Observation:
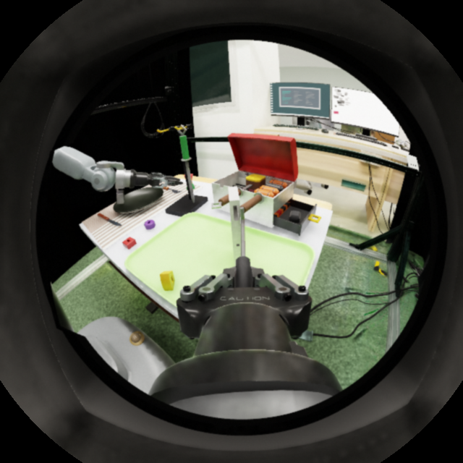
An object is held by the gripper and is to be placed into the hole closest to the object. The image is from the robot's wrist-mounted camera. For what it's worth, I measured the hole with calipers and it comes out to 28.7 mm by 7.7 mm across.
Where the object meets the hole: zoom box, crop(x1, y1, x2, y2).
crop(180, 180, 280, 280)
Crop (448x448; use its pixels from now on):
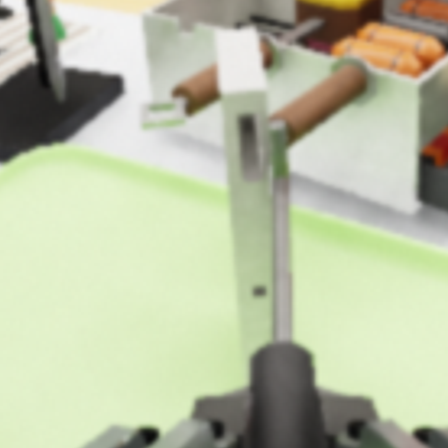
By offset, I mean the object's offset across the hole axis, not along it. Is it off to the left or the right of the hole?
right
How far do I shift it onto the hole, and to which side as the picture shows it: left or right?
10.2 mm to the left
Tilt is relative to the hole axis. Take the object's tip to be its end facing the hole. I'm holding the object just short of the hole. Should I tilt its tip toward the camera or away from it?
Away from the camera.
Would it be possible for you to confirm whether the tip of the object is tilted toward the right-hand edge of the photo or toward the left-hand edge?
It is tilted toward the right-hand edge.
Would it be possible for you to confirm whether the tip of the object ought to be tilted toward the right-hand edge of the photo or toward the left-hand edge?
It ought to be tilted toward the left-hand edge.
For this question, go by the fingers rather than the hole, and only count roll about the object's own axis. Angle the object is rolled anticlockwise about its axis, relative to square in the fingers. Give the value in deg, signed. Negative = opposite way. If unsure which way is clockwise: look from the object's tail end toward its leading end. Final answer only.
3.5
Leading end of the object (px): [279, 150]
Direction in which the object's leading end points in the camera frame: [0.04, -0.64, 0.77]
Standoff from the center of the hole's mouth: 0.31 cm
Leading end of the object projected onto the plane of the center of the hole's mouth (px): [278, 146]
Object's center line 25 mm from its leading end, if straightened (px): [286, 188]
